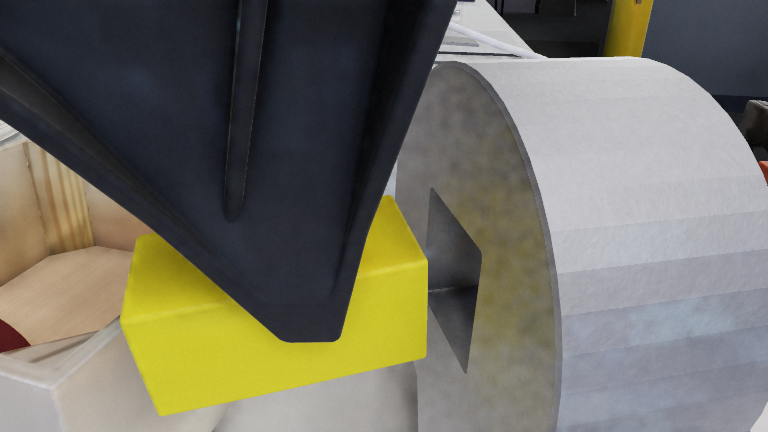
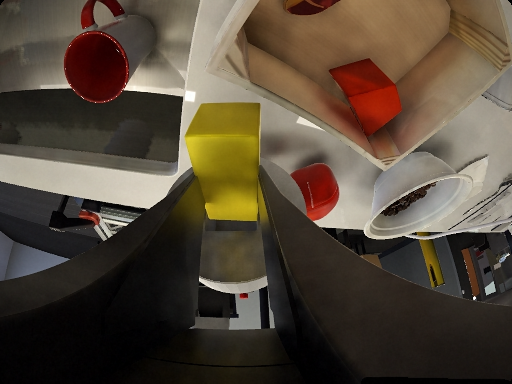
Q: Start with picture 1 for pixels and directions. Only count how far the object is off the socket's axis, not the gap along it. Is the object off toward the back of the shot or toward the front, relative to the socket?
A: Toward the back
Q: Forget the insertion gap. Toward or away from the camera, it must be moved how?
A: Toward the camera
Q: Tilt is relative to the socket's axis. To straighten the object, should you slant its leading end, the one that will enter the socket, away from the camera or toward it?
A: away
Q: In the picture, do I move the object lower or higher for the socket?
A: Move it lower in the picture.
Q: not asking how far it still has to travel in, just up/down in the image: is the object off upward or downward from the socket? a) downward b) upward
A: b
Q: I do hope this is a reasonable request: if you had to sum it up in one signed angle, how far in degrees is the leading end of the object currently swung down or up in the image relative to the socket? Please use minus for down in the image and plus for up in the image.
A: +4°
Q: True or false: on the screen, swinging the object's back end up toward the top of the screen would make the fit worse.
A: False
